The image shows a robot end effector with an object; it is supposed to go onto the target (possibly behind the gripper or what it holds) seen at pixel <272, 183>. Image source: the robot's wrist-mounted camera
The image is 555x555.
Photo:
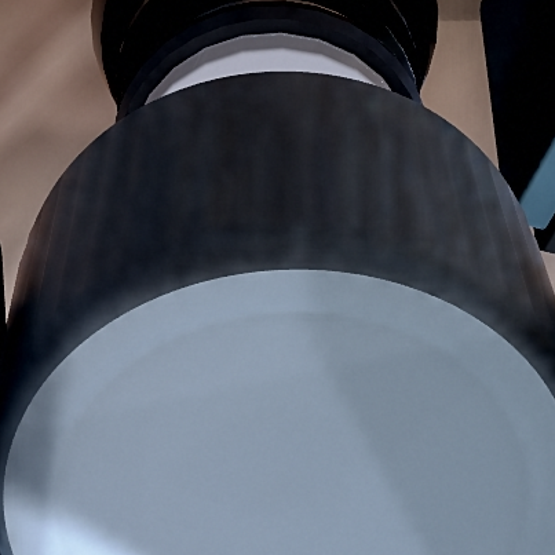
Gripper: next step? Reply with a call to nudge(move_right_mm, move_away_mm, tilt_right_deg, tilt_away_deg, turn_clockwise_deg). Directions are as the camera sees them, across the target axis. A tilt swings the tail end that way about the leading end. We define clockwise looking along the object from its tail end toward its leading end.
nudge(0.0, -1.6, 0, 1, 0)
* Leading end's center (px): (280, 308)
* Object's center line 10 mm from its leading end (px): (286, 426)
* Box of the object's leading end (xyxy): [18, 68, 538, 509]
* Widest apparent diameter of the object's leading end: 522 px
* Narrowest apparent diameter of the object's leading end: 438 px
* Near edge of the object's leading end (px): (267, 68)
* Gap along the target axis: 0.011 m
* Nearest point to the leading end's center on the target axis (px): (277, 283)
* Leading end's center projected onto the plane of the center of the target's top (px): (274, 207)
